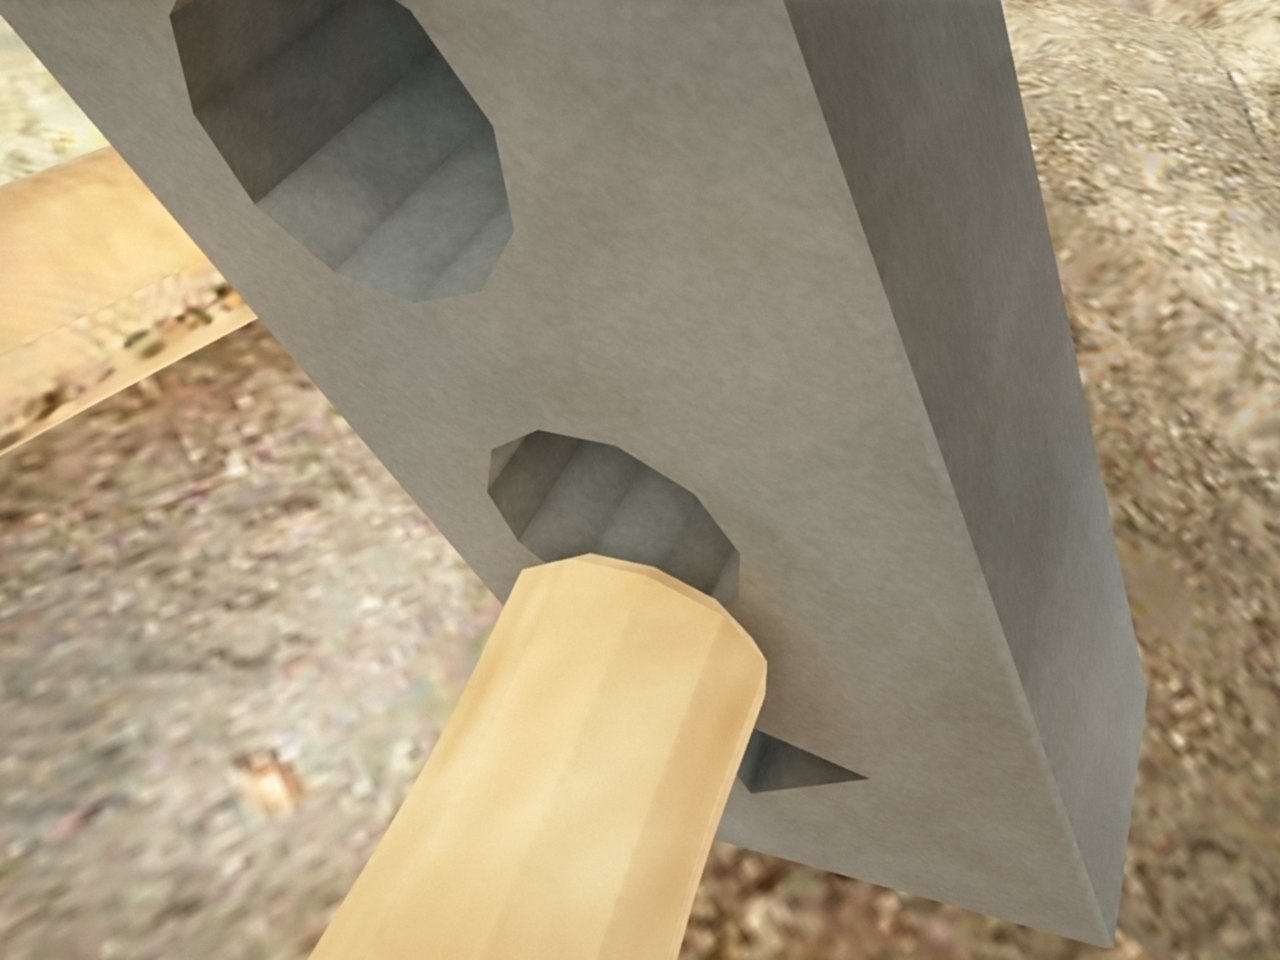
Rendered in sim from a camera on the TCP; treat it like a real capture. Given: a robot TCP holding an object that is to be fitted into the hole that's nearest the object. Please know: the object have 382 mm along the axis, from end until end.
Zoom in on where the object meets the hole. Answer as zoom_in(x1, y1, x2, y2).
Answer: zoom_in(350, 250, 1060, 960)
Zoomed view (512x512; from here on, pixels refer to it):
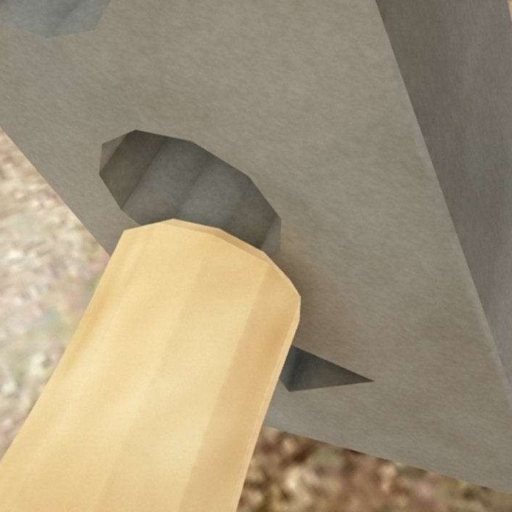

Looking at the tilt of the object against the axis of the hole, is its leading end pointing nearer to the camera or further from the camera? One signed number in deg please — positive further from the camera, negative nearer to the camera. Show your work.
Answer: Leading end at (213, 267)
30 mm back along its center line: (140, 442)
If it were straight, that would be at (127, 435)
The difference has a component of 1.3 px further from the camera
At about 1.47 px/mm, that's 1.3 / 1.47 = 0.9 mm
Its back end leans asin(0.9 / 30) = 2° that way, so its leading end points nearer to the camera
Answer: -2

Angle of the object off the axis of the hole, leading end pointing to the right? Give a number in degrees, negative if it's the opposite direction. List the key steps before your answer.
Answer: Leading end at (213, 267)
30 mm back along its center line: (140, 442)
If it were straight, that would be at (127, 435)
The difference has a component of 14.6 px to the right
At about 6.94 px/mm, that's 14.6 / 6.94 = 2.1 mm
Its back end leans asin(2.1 / 30) = 4° that way, so its leading end points to the left
Answer: -4

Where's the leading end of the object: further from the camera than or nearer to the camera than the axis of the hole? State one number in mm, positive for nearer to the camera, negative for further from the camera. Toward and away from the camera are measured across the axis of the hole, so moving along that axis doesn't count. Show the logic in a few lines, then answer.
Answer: Leading end at (213, 267), hole at (187, 204)
Gap along the axis ≈ 6.1 mm
Pushed straight in, it lands at (228, 238)
Its miss has a component of 10.4 px further from the camera
Scale that way ≈ 2.85 px/mm
Offset = 10.4 / 2.85 = 3.6 mm
Answer: -3.6

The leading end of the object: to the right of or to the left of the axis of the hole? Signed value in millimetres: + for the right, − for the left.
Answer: 9.0

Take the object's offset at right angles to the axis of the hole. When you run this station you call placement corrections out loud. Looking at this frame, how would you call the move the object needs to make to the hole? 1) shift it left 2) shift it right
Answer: 1
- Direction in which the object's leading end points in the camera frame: [0.36, -0.77, 0.53]
